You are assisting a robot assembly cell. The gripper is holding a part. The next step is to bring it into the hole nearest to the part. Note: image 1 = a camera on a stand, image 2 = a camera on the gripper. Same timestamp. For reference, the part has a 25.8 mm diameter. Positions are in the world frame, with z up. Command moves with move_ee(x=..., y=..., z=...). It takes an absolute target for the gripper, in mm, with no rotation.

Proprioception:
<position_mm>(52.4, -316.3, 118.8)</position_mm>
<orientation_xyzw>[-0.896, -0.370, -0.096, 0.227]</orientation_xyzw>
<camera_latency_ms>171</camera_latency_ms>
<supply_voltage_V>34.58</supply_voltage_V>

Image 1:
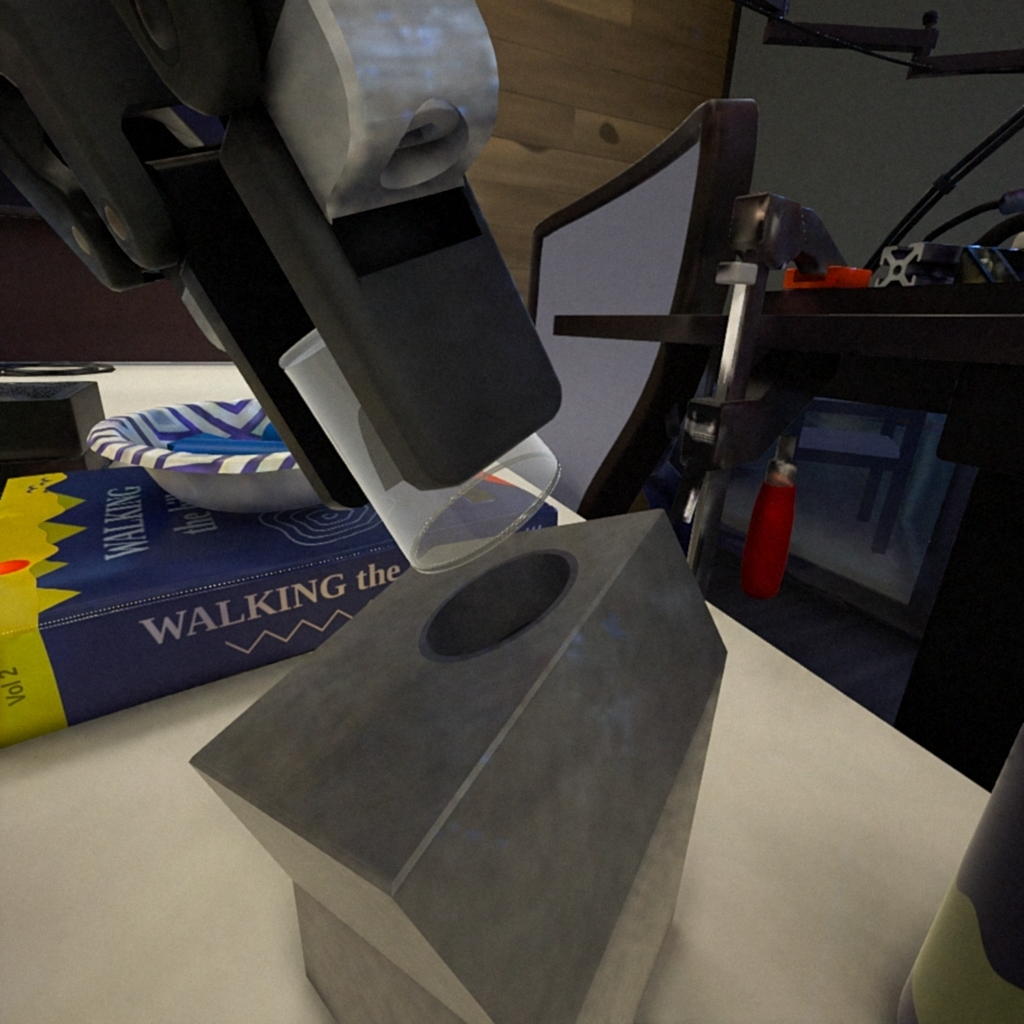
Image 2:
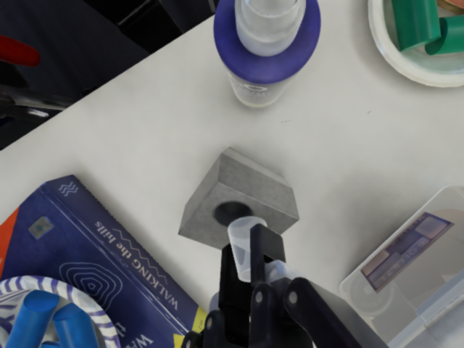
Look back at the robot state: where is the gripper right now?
(52.4, -316.3, 118.8)
